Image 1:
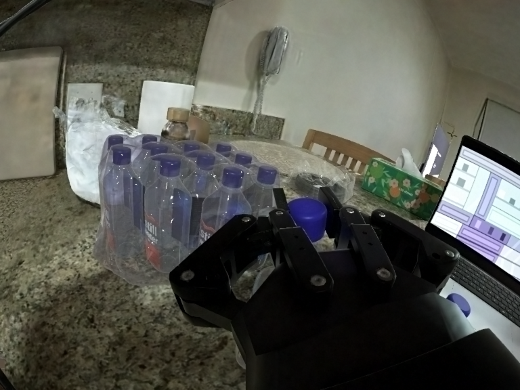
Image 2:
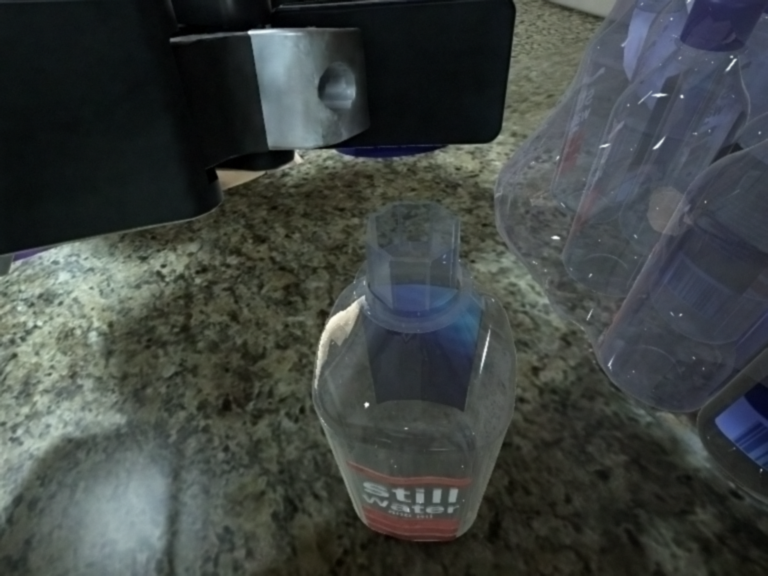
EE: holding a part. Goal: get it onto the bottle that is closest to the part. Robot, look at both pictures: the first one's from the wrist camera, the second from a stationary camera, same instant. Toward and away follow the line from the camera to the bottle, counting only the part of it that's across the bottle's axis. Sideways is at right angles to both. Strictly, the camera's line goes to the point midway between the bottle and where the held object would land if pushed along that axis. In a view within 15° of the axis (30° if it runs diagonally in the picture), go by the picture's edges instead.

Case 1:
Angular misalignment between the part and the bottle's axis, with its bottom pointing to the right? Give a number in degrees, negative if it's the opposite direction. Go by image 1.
13

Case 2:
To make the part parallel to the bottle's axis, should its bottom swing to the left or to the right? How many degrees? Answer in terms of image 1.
13° left

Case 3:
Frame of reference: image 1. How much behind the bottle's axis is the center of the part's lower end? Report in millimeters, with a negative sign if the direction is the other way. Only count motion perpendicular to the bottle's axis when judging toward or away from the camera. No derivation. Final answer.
-8

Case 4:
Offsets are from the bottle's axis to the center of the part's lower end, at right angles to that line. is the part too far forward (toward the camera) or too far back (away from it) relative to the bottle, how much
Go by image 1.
too far forward, 8 mm

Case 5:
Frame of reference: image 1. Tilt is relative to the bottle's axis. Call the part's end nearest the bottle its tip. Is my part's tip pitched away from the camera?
Yes.

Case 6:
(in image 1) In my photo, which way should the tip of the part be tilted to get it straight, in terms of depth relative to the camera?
Toward the camera
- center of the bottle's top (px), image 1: [308, 248]
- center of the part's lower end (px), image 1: [304, 230]
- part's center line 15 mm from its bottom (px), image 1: [305, 212]
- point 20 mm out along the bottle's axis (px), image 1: [317, 227]
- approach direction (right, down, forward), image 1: [-0.22, 0.89, 0.39]
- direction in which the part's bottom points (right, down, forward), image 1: [0.04, 0.90, 0.44]
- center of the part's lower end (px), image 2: [395, 138]
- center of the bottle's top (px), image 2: [413, 228]
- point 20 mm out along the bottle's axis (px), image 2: [412, 153]
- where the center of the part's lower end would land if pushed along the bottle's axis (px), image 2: [398, 202]
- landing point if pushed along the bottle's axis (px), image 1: [297, 250]

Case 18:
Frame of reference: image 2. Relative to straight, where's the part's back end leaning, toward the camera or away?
It's leaning away from the camera.

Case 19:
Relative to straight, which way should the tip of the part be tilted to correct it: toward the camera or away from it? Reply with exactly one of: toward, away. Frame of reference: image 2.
away
